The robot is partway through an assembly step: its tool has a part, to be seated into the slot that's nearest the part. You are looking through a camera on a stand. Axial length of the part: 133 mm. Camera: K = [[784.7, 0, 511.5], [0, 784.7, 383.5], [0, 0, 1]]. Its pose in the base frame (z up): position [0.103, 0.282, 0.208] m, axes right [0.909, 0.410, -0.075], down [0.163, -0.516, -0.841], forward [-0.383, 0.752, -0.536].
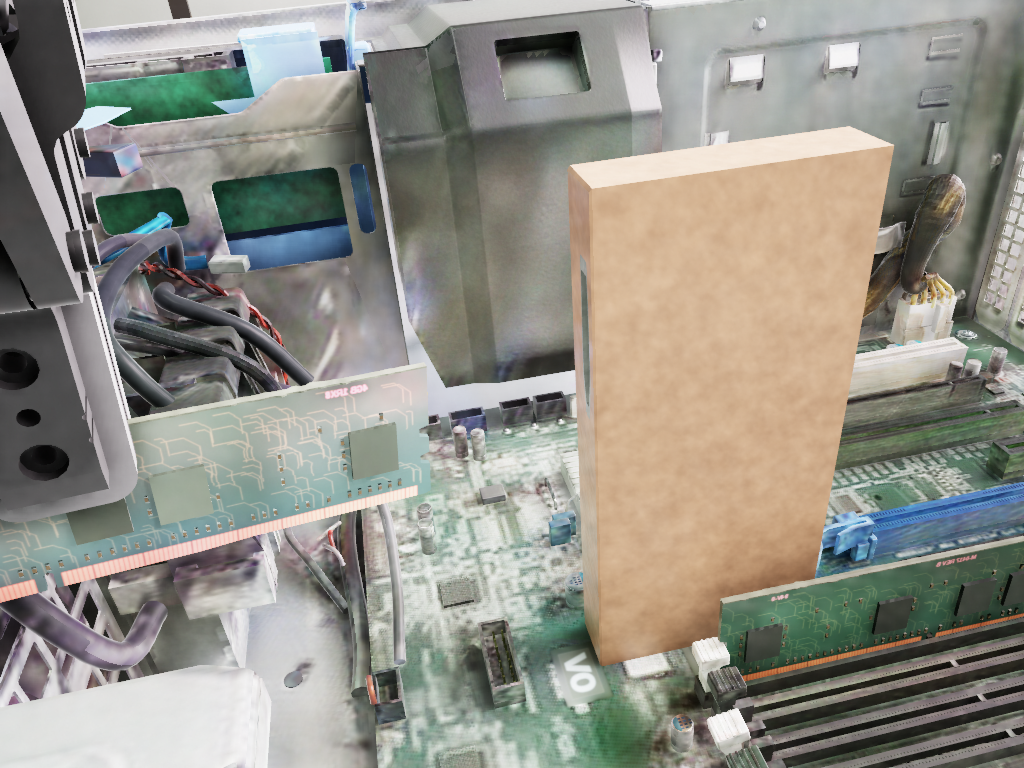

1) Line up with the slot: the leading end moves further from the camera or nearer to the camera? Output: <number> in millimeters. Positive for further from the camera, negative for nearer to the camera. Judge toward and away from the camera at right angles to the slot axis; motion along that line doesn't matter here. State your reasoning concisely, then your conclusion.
Leading end at [427, 430], slot at [585, 342]
Gap along the axis ≈ 36.3 mm
Pushed straight in, it lands at [598, 399]
Its miss has a component of 2.7 px nearer to the camera
Scale that way ≈ 1.1 px/mm
Offset = 2.7 / 1.1 = 2.5 mm
So: +2.5
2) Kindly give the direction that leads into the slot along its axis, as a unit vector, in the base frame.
[0.81, 0.59, 0.00]
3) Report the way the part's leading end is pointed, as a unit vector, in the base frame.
[0.65, 0.75, -0.11]
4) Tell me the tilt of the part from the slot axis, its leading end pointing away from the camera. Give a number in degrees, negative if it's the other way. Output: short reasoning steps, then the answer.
If it were straight, the part would be seen about 89° from end-on
It's seen about 75° from end-on
Its back end leans 89 - 75 = 14° nearer to the camera, so its leading end points further from the camera
So: +14
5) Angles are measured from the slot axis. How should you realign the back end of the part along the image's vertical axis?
Tilt it up
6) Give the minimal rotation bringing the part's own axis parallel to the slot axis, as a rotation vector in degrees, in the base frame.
[4, -5, -13]
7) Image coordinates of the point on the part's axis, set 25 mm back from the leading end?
[304, 457]
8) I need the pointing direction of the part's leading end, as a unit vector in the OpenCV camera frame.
[0.91, -0.19, 0.37]
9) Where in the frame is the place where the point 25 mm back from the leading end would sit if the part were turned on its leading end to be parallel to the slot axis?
[304, 452]
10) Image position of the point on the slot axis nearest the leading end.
[417, 370]
